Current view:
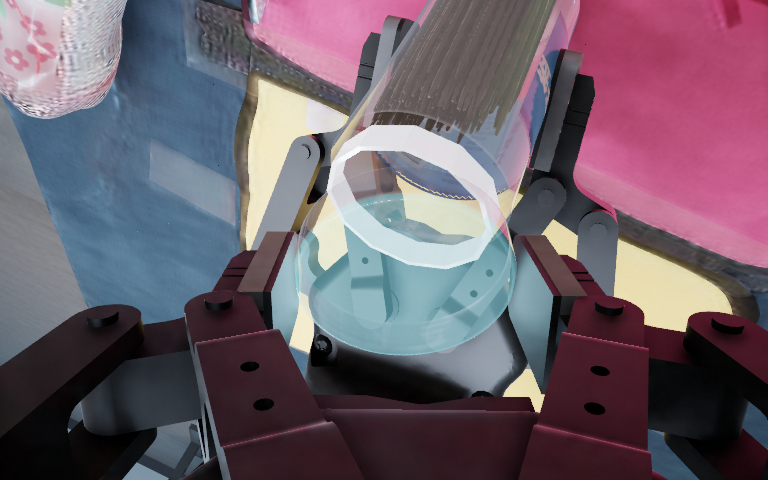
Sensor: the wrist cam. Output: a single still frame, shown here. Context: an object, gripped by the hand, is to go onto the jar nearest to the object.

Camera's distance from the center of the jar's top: 17.3 cm
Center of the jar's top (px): [406, 212]
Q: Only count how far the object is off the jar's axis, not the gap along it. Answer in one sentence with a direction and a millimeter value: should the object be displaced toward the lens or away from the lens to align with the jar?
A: It should be displaced 2 mm away from the lens.
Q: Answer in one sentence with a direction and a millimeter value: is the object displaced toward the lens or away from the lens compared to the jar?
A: It is displaced 2 mm toward the lens.
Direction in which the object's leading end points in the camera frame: [0.01, -0.65, 0.76]
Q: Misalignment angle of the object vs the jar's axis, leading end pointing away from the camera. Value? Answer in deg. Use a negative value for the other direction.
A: 17
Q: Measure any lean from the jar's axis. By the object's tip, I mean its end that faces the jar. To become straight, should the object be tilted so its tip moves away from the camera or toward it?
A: It should be tilted so its tip moves toward the camera.
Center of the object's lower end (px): [404, 253]
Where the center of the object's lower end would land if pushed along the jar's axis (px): [422, 214]
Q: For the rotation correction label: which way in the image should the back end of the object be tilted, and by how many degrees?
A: Left, 17°
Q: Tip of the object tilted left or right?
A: Left
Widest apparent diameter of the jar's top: 173 px
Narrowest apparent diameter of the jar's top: 108 px
